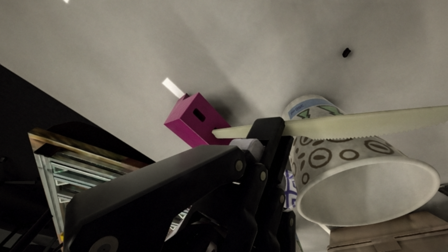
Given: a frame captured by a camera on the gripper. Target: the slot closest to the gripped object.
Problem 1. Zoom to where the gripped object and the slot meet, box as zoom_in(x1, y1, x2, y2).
zoom_in(170, 80, 270, 180)
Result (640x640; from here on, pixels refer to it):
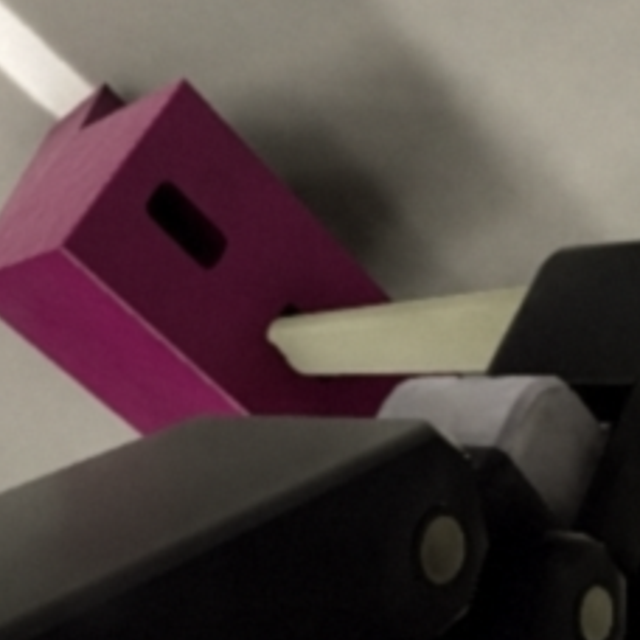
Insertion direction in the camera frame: [-0.68, 0.14, 0.72]
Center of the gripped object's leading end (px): x=284, y=346
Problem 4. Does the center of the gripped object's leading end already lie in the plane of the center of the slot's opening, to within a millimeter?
Yes
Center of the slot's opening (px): x=308, y=344
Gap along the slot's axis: 0.03 cm
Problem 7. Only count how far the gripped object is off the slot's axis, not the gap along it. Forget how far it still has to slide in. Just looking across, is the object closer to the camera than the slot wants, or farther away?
closer
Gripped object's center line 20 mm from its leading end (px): x=373, y=340
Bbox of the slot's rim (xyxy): [269, 298, 344, 388]
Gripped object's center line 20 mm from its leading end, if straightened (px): x=371, y=332
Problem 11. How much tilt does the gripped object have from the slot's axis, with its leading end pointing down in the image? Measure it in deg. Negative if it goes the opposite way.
-4
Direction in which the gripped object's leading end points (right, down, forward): [-0.69, 0.08, 0.72]
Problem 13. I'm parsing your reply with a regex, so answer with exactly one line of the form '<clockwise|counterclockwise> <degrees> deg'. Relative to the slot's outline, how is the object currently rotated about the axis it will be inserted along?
clockwise 5 deg
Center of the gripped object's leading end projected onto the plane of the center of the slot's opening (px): x=282, y=346
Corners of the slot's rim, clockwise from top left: x=288, y=298, x=344, y=355, x=327, y=388, x=269, y=332
